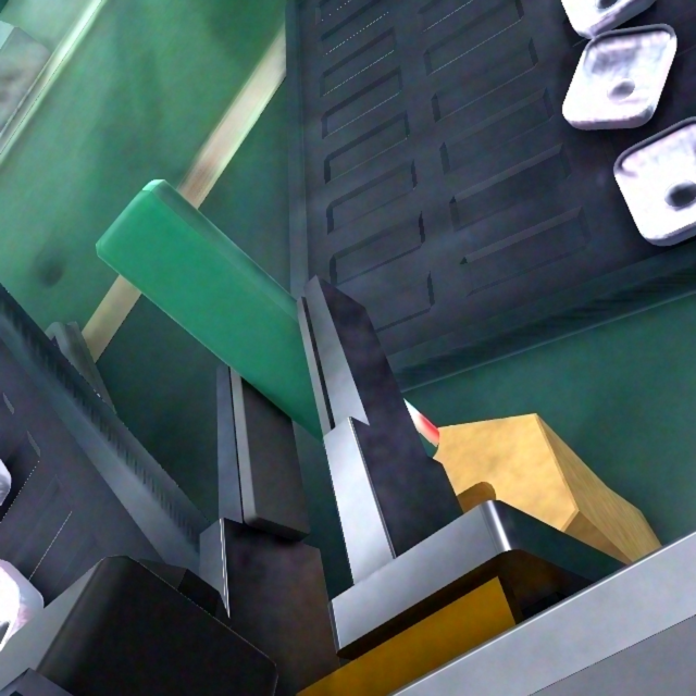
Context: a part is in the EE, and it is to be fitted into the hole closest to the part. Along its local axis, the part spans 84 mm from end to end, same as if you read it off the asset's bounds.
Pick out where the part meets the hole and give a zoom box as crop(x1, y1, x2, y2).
crop(230, 230, 660, 660)
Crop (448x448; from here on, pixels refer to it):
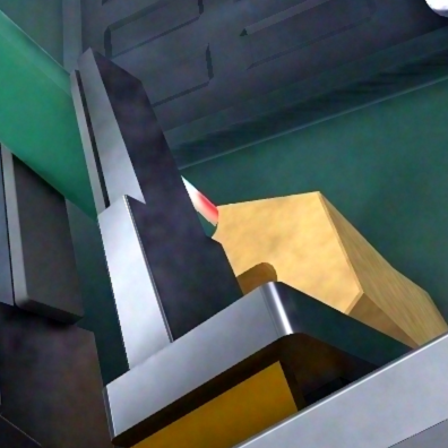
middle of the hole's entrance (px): [239, 294]
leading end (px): [188, 243]
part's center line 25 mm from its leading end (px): [109, 174]
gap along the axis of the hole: 21.7 mm
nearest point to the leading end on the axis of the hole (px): [183, 249]
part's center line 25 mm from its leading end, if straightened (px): [114, 182]
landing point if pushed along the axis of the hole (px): [243, 288]
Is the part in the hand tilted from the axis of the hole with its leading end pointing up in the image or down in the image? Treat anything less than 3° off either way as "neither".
neither
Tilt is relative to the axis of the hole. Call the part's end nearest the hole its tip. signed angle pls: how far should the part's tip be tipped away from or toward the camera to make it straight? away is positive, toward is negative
+11°
